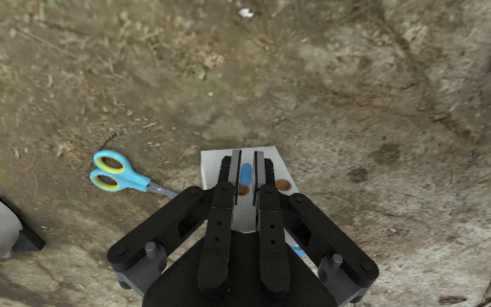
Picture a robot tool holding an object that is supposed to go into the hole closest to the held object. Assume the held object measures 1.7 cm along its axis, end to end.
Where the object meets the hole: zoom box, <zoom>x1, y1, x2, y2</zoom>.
<zoom>180, 140, 280, 240</zoom>
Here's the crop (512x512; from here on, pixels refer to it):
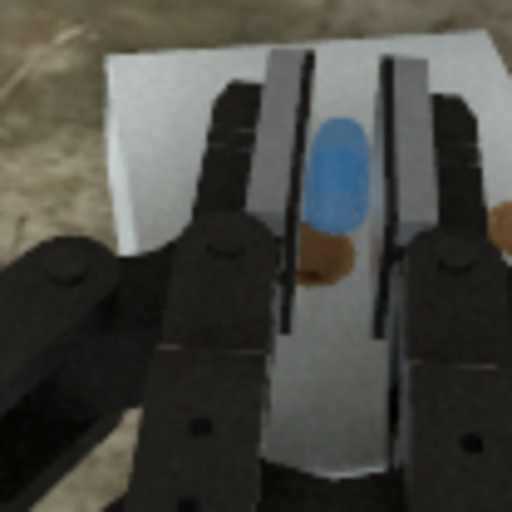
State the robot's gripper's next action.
Tilt the object's rear end 5° away from the camera, pivoting on its leading end. Shift the object 3.1 mm left and 2.0 mm toward the camera. Then push it straight in.
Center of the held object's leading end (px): (334, 209)
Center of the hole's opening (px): (309, 252)
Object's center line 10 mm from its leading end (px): (338, 166)
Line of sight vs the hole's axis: 44°
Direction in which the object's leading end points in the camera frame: [-0.07, 0.74, 0.67]
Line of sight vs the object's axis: 42°
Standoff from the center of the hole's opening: 8.4 mm
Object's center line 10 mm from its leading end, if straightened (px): (340, 162)
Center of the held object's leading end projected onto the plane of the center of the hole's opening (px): (329, 246)
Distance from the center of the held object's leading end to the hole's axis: 3.7 mm
